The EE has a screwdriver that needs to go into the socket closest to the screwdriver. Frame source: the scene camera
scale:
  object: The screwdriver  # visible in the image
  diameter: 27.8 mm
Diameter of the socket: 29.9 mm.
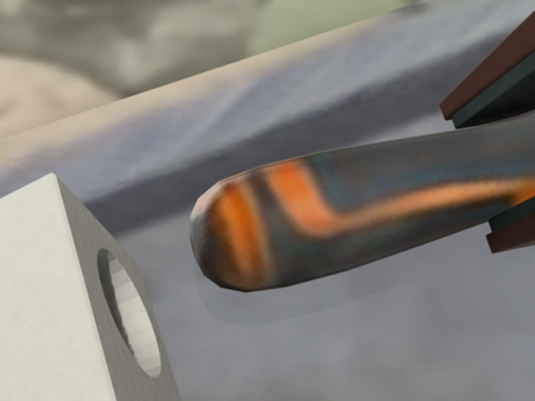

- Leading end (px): (192, 247)
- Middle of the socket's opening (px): (130, 312)
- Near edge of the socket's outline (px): (114, 321)
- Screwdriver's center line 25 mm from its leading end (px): (300, 219)
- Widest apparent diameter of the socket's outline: 141 px
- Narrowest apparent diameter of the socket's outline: 33 px
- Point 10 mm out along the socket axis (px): (172, 293)
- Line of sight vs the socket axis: 76 degrees
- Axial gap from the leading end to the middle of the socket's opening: 16.4 mm
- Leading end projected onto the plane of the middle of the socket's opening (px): (128, 276)
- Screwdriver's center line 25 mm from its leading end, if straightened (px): (297, 200)
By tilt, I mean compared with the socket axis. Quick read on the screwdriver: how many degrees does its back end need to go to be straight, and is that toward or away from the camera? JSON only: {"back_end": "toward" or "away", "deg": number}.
{"back_end": "toward", "deg": 11}
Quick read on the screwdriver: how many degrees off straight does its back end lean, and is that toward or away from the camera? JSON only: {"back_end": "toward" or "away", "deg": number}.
{"back_end": "away", "deg": 11}
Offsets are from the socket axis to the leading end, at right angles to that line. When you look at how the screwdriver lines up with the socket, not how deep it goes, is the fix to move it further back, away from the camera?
No
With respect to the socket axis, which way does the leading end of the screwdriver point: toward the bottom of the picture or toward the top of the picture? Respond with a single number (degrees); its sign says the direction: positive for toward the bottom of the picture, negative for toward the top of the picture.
-10
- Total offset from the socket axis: 14.8 mm
